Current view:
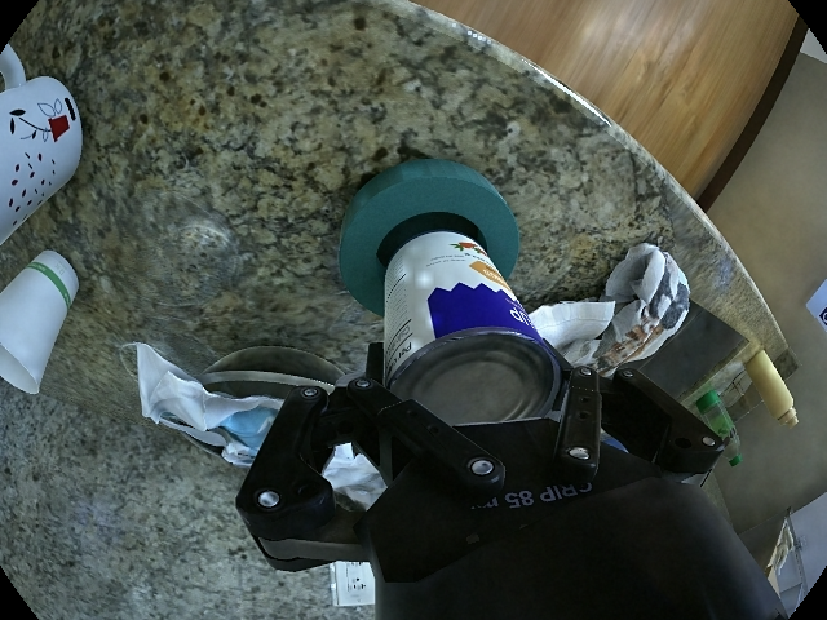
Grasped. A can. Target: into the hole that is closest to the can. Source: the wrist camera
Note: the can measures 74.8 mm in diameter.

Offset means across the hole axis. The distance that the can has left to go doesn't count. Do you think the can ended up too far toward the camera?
No
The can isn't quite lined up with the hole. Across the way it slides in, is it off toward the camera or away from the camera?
away
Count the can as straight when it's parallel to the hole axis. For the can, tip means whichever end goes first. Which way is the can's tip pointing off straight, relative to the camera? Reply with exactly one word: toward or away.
away
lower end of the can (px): (439, 282)
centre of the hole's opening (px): (432, 261)
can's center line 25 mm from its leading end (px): (445, 300)
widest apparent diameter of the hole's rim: 113 px
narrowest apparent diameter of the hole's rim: 89 px
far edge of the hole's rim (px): (443, 299)
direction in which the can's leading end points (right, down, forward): [-0.07, -0.52, 0.85]
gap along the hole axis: 9.7 mm
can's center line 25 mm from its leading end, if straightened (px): (446, 308)
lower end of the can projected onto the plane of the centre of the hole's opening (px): (436, 272)
